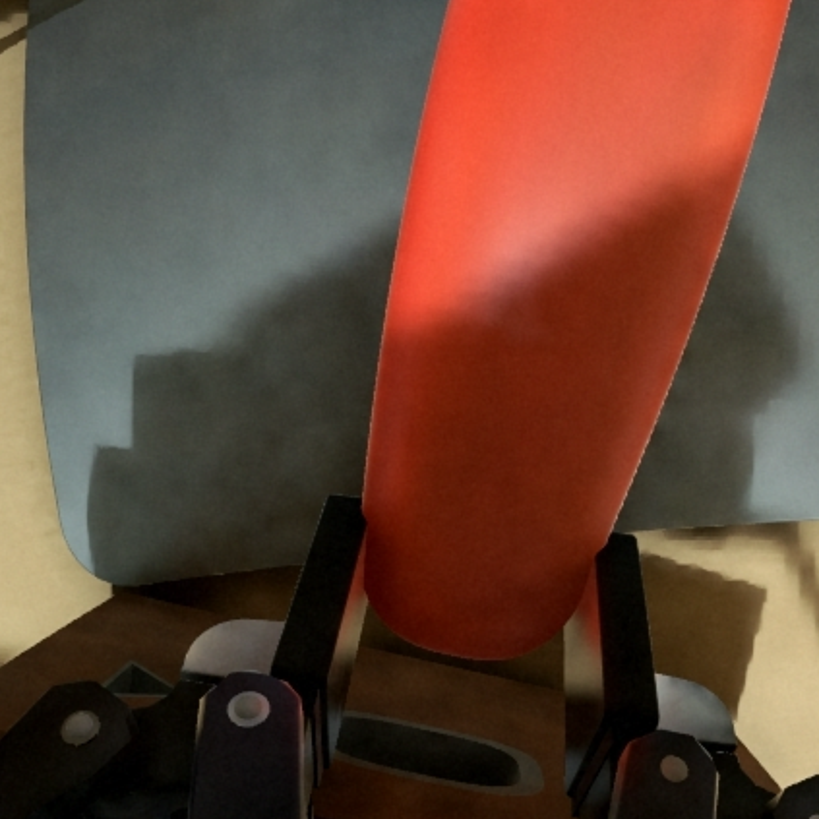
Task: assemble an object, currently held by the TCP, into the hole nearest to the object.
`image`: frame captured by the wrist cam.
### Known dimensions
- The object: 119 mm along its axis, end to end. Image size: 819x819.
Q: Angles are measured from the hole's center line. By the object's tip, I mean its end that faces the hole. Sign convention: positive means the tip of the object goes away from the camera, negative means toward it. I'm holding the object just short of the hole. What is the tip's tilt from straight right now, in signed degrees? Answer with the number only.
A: 16
